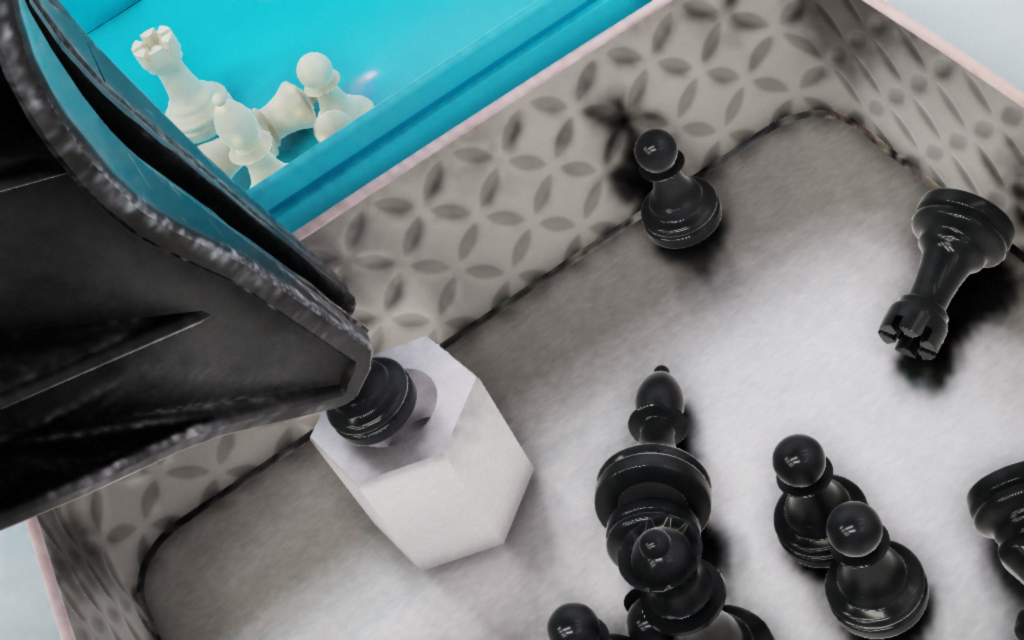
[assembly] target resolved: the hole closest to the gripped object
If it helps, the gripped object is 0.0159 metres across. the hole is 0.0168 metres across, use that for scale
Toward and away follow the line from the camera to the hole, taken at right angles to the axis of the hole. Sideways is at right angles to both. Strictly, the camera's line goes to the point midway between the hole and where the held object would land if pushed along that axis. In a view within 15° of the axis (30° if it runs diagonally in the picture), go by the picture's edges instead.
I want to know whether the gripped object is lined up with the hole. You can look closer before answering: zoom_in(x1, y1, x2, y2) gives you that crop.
zoom_in(290, 350, 510, 570)
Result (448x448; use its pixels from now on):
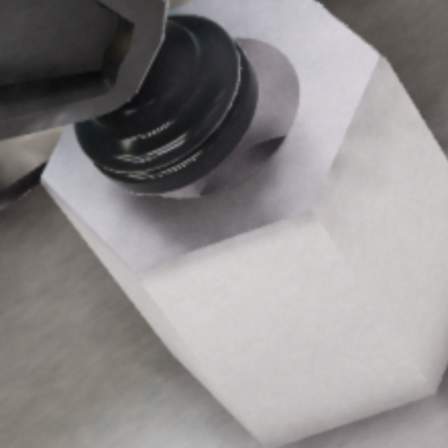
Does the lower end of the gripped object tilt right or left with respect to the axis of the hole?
right
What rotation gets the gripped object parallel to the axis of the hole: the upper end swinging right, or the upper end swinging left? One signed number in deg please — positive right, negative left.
4.5
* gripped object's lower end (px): (179, 119)
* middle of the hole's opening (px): (208, 116)
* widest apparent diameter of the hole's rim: 197 px
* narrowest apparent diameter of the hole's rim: 139 px
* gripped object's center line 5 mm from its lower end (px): (151, 86)
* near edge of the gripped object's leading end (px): (216, 173)
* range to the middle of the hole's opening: 28.4 cm
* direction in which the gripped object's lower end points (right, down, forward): [0.42, 0.59, 0.69]
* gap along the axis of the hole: 0.0016 m
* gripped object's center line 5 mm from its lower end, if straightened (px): (155, 85)
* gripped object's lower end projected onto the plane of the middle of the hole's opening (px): (187, 130)
